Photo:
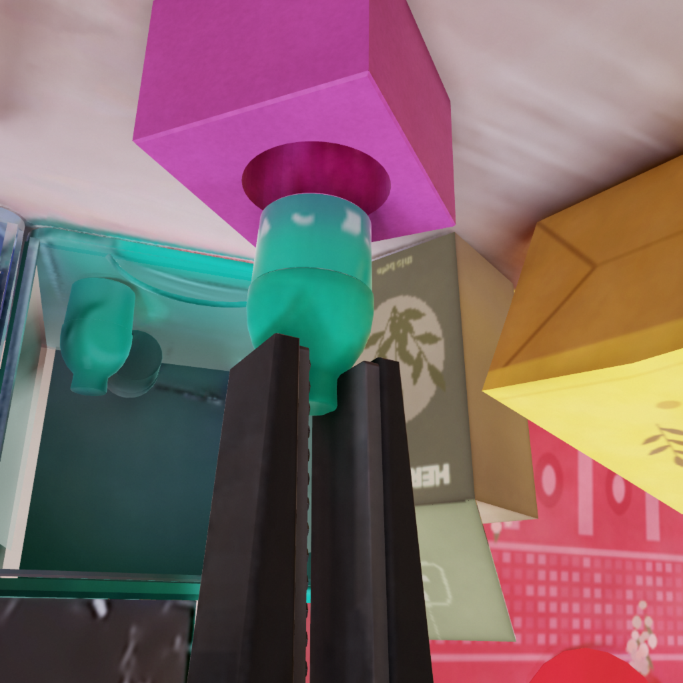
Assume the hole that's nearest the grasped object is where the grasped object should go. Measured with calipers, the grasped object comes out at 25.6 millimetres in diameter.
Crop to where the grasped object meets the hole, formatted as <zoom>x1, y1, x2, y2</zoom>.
<zoom>130, 100, 440, 410</zoom>
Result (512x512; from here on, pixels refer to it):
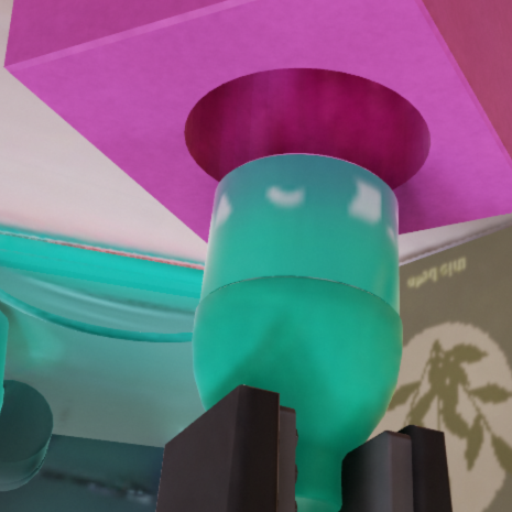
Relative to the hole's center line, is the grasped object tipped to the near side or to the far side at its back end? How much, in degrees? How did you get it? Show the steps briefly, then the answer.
Leading end at [306, 200]
20 mm back along its center line: [297, 343]
If it were straight, that would be at [301, 342]
The difference has a component of 0.3 px to the far side
At about 3.21 px/mm, that's 0.3 / 3.21 = 0.1 mm
Its back end leans asin(0.1 / 20) = 0° that way
So: 0°
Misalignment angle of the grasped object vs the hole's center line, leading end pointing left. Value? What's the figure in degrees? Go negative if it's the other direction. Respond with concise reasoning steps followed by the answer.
Leading end at [306, 200]
20 mm back along its center line: [297, 343]
If it were straight, that would be at [301, 342]
The difference has a component of 3.9 px left
At about 8.16 px/mm, that's 3.9 / 8.16 = 0.5 mm
Its back end leans asin(0.5 / 20) = 1° that way, so its leading end points right
So: -1
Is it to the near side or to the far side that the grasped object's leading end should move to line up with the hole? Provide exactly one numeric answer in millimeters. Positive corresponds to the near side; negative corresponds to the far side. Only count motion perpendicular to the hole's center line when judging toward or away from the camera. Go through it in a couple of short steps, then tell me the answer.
Leading end at [306, 200], hole at [307, 143]
Gap along the axis ≈ 6.6 mm
Pushed straight in, it lands at [308, 155]
Its miss has a component of 11.8 px to the far side
Scale that way ≈ 4.26 px/mm
Offset = 11.8 / 4.26 = 2.8 mm
So: 2.8
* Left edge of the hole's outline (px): [184, 138]
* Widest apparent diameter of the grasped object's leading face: 183 px
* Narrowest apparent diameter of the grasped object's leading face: 93 px
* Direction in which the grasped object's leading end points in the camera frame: [0.04, -0.94, 0.35]
